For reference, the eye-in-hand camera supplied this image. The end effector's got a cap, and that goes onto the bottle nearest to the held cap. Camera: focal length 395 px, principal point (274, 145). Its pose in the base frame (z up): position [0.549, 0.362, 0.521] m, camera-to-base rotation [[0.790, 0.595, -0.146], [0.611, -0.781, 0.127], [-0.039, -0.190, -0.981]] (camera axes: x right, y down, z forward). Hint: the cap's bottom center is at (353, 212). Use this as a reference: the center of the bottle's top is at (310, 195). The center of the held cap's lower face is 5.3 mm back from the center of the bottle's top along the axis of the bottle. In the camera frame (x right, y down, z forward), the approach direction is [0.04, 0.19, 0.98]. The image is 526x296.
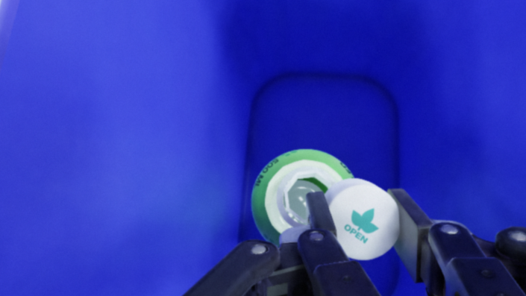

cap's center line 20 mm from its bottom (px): (363, 222)
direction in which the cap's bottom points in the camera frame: [0.01, -0.02, 1.00]
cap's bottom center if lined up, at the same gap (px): (310, 195)
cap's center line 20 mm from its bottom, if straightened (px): (361, 211)
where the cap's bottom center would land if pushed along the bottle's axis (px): (351, 212)
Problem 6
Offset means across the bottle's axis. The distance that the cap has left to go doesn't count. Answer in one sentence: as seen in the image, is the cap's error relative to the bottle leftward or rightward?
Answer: Its error is rightward.
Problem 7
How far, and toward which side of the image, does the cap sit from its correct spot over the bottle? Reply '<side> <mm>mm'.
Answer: right 18.3mm
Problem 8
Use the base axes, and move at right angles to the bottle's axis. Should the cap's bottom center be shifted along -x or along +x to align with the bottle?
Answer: -x
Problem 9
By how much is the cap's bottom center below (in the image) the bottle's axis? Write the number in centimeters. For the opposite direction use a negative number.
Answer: 0.75
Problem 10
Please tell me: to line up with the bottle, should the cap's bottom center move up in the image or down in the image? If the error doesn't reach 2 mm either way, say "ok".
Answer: up
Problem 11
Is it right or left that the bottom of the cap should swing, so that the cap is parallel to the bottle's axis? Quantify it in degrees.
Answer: right, 1.7°
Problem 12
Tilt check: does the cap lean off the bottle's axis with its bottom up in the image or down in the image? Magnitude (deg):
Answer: up, 12.0°
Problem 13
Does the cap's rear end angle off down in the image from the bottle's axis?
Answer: yes
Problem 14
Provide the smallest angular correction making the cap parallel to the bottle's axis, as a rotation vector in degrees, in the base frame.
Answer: [-8, -9, 0]
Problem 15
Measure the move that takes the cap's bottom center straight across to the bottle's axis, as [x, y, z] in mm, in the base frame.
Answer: [-19.0, -5.3, 0.0]
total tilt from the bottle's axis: 12.2°
